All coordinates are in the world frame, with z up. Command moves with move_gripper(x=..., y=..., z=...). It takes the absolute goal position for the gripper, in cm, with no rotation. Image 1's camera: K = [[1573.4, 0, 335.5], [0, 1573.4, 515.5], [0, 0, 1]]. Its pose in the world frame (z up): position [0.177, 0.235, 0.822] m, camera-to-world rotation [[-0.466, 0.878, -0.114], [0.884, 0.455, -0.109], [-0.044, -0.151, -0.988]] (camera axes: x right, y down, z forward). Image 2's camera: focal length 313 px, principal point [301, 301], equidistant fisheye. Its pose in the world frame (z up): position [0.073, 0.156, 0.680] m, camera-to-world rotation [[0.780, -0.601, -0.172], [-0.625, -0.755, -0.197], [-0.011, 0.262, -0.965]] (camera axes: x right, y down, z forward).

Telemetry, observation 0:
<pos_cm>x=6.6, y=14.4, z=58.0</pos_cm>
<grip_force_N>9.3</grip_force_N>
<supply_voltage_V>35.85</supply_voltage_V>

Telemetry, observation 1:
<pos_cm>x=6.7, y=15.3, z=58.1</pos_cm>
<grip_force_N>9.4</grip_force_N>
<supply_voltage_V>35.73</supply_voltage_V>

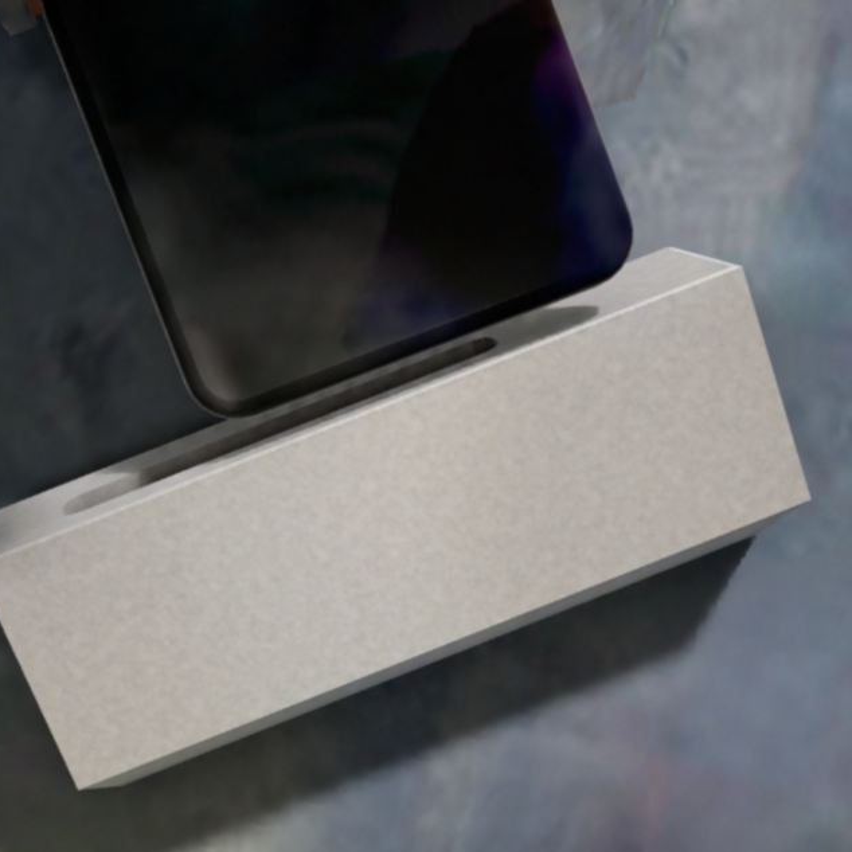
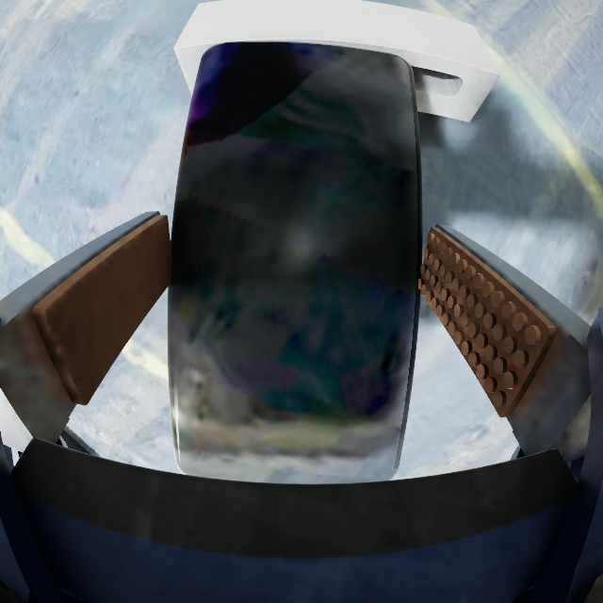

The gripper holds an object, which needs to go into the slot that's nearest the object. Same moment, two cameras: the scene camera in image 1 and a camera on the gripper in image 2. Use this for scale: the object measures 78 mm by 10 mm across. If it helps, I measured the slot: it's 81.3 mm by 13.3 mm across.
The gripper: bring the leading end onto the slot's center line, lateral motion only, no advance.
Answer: move_gripper(x=8.4, y=13.1, z=56.8)
